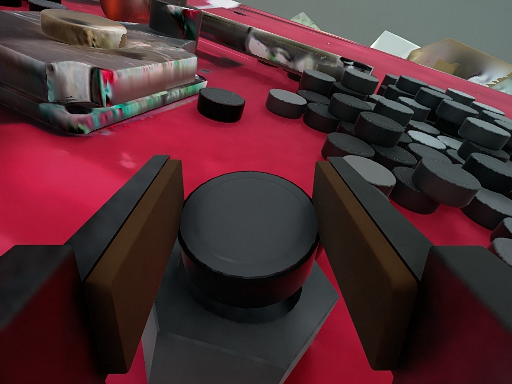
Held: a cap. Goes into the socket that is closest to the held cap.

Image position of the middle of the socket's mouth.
[241, 266]

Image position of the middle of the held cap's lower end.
[248, 250]

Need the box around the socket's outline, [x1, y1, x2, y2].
[177, 224, 302, 323]

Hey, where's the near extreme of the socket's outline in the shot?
[223, 318]

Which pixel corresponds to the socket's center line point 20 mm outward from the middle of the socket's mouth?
[261, 210]

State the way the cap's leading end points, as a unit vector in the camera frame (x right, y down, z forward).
[-0.03, 0.71, 0.70]

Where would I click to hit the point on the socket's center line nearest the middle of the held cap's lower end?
[247, 250]

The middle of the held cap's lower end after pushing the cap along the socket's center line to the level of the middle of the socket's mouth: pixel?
[243, 266]

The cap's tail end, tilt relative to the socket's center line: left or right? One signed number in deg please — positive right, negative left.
-10

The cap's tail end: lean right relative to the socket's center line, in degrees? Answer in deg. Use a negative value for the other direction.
-10

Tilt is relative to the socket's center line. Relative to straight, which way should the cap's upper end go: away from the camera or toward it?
Its upper end should go away from the camera.

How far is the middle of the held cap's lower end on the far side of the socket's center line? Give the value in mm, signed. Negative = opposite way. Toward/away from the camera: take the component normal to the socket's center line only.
0

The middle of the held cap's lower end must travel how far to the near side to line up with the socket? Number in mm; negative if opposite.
0

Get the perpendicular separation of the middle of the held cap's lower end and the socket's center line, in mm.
0
